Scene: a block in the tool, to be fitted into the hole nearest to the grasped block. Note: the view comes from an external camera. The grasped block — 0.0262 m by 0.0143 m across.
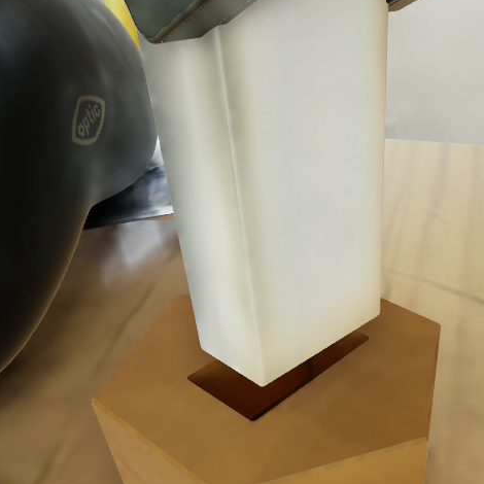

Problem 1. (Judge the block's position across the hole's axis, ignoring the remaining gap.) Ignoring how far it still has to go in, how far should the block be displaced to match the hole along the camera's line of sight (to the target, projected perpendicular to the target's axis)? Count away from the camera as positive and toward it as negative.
+3.3 mm

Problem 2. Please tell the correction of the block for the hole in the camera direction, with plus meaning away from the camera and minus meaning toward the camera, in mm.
+3.3 mm

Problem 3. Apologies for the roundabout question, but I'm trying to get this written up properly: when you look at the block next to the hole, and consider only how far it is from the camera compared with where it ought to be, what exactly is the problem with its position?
It's too close to the camera

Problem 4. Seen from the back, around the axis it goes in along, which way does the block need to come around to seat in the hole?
Counterclockwise

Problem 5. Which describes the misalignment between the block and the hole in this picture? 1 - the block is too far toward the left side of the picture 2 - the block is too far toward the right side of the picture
2

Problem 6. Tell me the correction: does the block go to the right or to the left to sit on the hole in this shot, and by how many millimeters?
To the left, 2.5 millimeters

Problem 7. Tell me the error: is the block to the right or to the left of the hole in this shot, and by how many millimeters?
To the right, 2.5 millimeters
